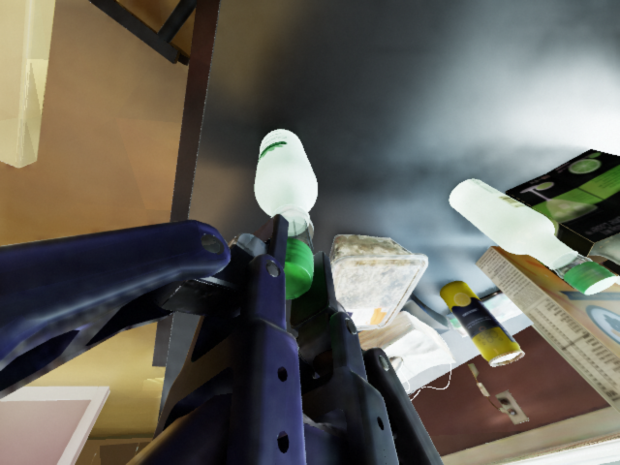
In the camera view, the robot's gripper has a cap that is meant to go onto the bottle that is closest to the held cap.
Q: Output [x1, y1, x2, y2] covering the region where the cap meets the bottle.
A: [240, 200, 340, 300]
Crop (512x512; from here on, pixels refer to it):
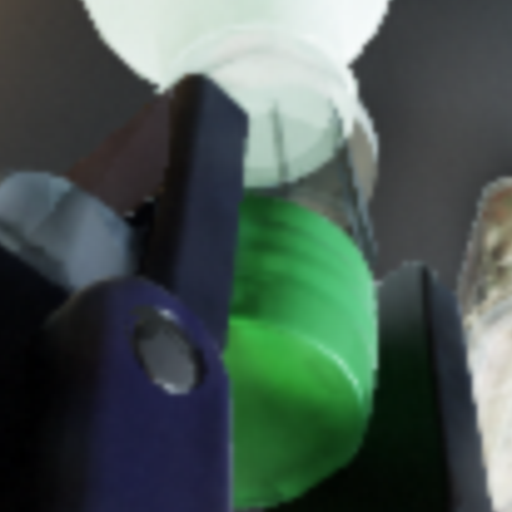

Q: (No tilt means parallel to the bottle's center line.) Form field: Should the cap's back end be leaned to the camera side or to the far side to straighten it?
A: The back end should be leaned 4° to the far side.

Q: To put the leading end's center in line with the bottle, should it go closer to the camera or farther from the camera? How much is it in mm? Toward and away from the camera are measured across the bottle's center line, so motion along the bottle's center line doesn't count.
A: 0 mm

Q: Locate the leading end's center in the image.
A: (245, 290)

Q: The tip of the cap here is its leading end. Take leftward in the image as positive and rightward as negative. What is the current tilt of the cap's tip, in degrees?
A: -8°

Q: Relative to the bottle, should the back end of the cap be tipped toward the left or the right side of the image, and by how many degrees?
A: Toward the right side, 8 degrees

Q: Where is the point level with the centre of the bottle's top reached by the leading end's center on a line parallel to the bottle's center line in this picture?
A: (242, 262)

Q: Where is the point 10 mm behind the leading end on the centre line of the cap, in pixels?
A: (234, 361)

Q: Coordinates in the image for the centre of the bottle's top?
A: (277, 260)

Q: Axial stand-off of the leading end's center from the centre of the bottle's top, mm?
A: 4 mm

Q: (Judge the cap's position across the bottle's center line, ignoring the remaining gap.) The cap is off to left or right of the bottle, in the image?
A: Left

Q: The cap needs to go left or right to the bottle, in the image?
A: Right

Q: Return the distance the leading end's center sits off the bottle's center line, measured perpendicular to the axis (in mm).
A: 4
